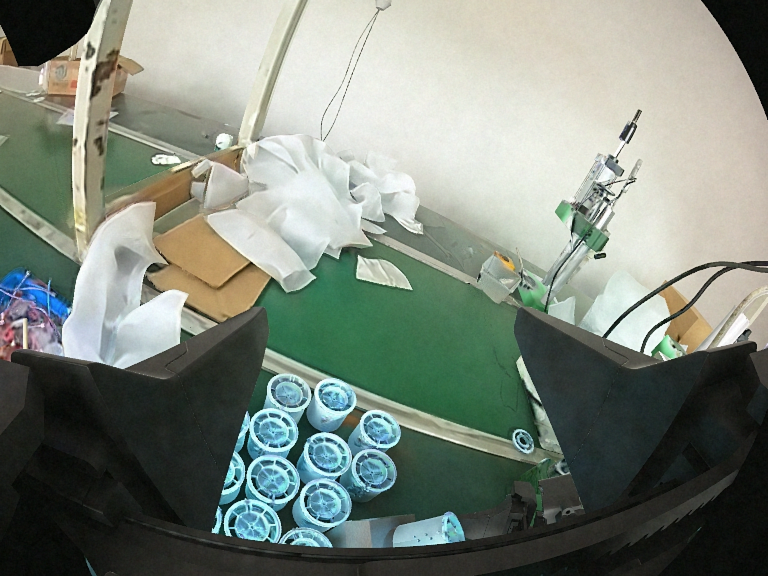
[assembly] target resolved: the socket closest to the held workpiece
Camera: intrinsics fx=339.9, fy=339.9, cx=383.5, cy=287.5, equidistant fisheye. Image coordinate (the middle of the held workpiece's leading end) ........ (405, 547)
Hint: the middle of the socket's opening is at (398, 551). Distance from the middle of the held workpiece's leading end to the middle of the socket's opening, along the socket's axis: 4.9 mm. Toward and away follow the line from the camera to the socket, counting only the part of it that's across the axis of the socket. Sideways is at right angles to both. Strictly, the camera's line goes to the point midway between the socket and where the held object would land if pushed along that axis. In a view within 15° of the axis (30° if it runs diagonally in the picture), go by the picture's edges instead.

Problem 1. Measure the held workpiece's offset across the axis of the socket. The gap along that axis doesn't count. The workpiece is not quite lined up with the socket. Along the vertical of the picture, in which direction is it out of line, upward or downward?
Upward

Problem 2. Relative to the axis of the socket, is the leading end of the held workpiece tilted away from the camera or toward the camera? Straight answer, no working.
Toward

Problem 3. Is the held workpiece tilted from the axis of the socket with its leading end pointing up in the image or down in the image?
Down

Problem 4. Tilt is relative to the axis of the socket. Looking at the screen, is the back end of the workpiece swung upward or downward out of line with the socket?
upward

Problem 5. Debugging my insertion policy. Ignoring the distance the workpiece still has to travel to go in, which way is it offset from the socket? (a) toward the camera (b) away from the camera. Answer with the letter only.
b

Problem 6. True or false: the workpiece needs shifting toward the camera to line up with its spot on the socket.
True
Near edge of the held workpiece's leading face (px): (392, 547)
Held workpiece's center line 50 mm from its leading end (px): (451, 538)
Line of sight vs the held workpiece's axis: 63.1 deg
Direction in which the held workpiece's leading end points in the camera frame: [-0.85, 0.45, 0.27]
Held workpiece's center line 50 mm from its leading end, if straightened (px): (450, 544)
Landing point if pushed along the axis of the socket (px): (401, 547)
